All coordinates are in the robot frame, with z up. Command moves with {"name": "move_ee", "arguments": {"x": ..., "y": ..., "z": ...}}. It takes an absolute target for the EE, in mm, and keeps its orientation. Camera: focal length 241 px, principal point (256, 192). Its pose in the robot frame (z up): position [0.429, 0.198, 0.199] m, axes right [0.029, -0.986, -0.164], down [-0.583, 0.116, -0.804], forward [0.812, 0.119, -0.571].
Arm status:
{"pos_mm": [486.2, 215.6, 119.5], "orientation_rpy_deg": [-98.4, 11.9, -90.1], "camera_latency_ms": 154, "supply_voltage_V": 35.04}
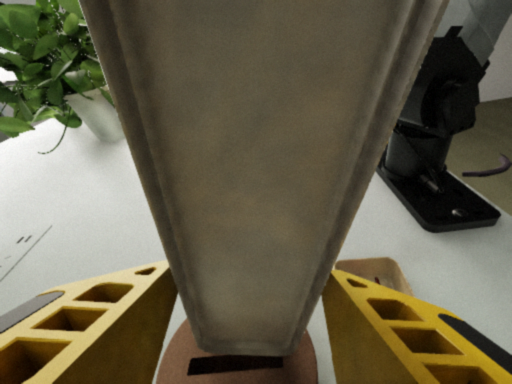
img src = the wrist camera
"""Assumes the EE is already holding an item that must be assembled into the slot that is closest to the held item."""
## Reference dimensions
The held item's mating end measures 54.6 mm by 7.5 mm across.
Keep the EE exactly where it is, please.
{"name": "move_ee", "arguments": {"x": 486.2, "y": 215.6, "z": 119.5}}
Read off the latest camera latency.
154 ms
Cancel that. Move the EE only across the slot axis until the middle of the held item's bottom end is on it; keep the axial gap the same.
{"name": "move_ee", "arguments": {"x": 480.8, "y": 223.6, "z": 119.5}}
